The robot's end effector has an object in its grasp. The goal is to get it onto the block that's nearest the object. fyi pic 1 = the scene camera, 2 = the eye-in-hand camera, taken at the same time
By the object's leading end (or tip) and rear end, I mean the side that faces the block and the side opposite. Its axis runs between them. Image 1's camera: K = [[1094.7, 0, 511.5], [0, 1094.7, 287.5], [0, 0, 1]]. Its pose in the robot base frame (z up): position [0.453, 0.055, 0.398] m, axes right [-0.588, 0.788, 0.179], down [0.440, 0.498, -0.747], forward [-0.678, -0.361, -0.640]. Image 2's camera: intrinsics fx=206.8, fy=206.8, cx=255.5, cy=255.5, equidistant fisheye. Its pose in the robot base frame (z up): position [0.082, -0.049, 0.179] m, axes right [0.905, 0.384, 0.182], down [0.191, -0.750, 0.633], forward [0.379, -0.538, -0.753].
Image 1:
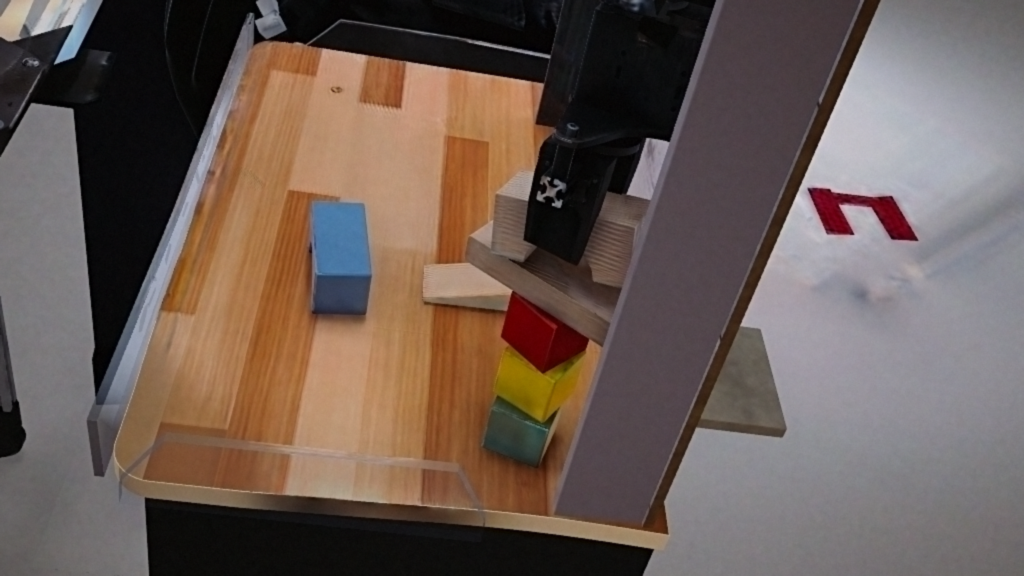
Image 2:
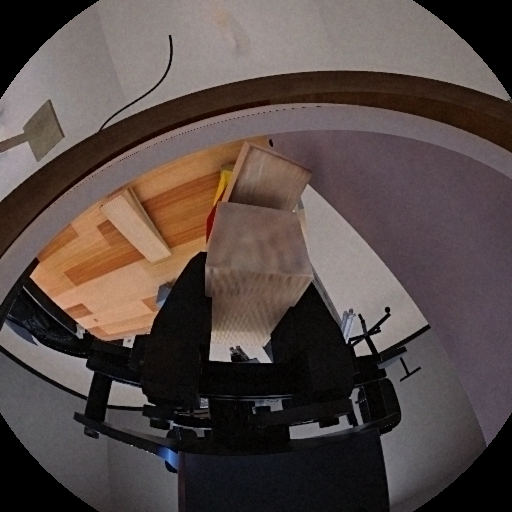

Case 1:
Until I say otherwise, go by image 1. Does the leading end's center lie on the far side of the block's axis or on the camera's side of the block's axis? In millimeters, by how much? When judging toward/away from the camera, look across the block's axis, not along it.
0 mm
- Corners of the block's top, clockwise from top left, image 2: (249, 144), (314, 172), (239, 309), (193, 303)
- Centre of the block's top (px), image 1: (568, 271)
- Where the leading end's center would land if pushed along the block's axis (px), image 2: (243, 251)
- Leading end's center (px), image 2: (245, 261)
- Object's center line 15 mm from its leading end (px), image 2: (245, 289)
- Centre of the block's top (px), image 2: (242, 249)
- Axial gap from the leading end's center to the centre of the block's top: 7 mm
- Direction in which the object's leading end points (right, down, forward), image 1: [-0.08, 0.87, 0.49]
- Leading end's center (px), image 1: (568, 258)
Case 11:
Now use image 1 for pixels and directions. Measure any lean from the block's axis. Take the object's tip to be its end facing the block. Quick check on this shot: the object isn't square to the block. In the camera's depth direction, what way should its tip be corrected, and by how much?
Away from the camera, 9°
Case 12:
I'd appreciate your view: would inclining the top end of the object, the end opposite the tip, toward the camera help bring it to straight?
Yes
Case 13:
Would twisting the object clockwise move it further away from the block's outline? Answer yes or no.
No
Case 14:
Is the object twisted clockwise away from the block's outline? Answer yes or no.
No
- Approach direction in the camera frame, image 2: [-0.18, -0.63, 0.75]
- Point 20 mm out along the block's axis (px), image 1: (579, 235)
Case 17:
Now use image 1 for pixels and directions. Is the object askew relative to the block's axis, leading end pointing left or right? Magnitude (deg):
8 degrees right
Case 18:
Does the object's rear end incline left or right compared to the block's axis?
Left
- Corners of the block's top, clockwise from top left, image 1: (467, 234), (506, 208), (673, 308), (638, 340)
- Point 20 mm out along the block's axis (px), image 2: (248, 279)
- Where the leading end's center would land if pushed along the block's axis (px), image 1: (564, 270)
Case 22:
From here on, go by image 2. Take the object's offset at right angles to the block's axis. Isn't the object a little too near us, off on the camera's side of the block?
No
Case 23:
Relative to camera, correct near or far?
Near
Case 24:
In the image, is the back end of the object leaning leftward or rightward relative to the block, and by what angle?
Leftward, 10°
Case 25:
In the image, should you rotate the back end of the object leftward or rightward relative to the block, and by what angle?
Rightward, 10°
